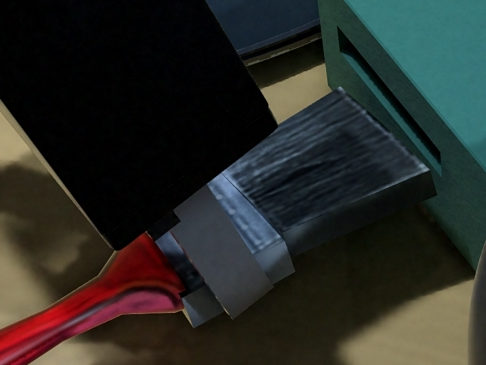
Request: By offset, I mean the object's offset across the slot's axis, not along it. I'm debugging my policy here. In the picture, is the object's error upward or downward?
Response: Downward

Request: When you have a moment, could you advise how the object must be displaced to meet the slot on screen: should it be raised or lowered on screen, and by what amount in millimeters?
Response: Raised, 9.0 mm

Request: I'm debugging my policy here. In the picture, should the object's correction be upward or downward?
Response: Upward

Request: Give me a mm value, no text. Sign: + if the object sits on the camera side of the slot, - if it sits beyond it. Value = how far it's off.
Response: -3.5

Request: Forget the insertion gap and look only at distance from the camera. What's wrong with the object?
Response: Too far from the camera.

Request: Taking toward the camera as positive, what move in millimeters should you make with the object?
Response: 3.5 mm
